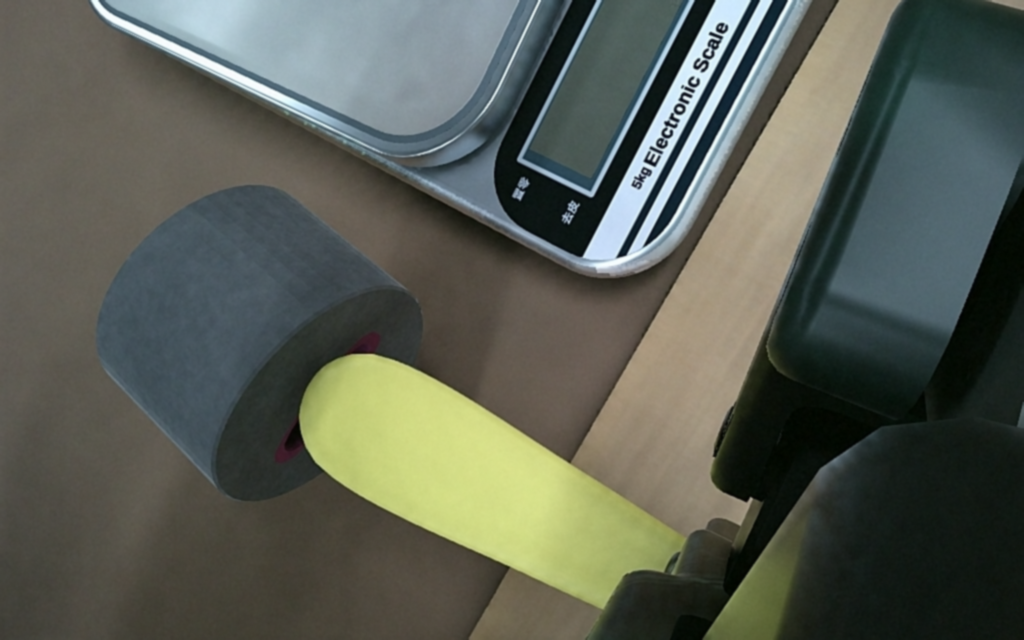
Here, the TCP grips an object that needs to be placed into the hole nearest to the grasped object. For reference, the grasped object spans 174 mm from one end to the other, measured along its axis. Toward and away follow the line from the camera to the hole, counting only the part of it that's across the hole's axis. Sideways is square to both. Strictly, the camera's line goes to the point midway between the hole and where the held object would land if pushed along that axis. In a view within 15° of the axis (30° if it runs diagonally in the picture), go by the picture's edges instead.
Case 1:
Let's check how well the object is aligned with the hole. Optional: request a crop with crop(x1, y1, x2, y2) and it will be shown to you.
crop(180, 20, 800, 640)
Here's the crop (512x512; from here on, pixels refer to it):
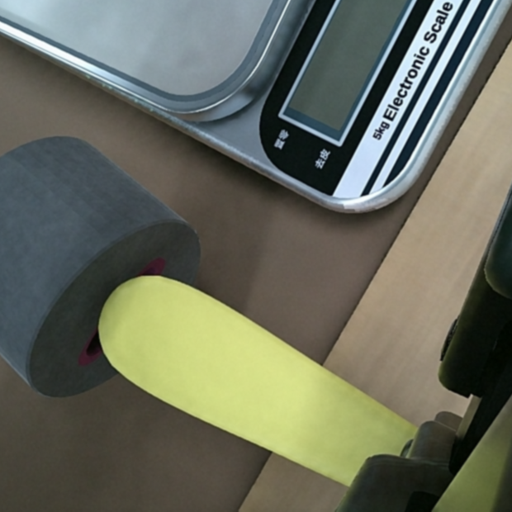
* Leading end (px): [106, 303]
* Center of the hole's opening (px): [122, 312]
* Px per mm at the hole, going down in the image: 4.4
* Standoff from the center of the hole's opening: 3 mm
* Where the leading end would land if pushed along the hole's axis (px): [96, 295]
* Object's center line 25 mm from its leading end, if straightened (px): [187, 378]
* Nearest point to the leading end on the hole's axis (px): [130, 320]
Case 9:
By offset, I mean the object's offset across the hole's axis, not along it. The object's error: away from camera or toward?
Toward the camera.
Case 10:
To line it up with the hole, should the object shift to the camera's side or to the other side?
the other side
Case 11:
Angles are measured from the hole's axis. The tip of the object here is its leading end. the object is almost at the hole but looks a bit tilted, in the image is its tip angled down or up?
its tip is angled down.
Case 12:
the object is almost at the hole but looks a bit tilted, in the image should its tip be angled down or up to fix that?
its tip should be angled up.
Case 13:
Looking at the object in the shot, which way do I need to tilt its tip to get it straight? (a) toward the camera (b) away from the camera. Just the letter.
b
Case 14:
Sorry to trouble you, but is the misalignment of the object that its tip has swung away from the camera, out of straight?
No
